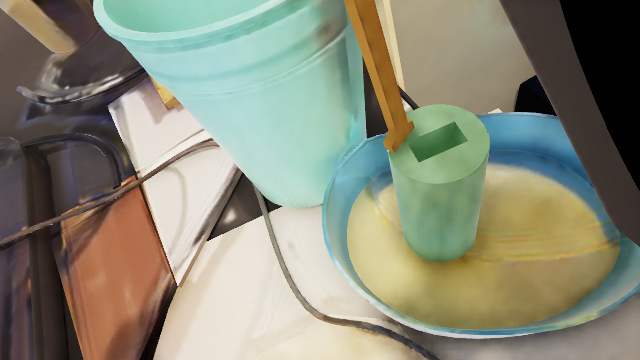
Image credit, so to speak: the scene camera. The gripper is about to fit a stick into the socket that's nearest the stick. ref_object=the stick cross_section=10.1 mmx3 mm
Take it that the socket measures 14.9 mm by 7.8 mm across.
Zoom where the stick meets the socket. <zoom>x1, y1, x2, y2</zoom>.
<zoom>280, 30, 490, 240</zoom>
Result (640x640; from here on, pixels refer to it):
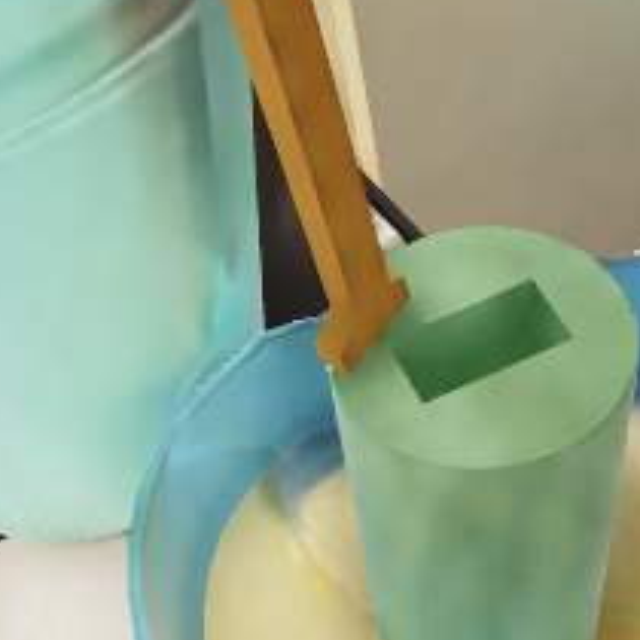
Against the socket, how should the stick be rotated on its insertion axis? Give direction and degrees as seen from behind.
Clockwise 29°
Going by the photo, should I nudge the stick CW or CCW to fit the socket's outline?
Nudge it 29° CW.
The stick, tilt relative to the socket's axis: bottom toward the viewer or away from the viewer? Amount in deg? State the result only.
0 degrees
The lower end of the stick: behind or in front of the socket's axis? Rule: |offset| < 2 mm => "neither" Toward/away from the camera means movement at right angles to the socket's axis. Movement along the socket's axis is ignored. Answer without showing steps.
neither
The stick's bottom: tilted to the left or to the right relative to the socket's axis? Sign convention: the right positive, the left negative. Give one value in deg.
+6
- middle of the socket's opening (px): (478, 340)
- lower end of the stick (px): (366, 330)
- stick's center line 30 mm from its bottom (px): (291, 93)
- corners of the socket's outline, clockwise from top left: (384, 342), (531, 278), (575, 337), (422, 404)
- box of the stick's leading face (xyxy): [321, 285, 411, 376]
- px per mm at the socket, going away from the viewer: 8.9
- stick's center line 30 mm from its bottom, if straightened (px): (332, 84)
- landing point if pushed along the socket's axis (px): (369, 346)
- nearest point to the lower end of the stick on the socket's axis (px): (478, 323)
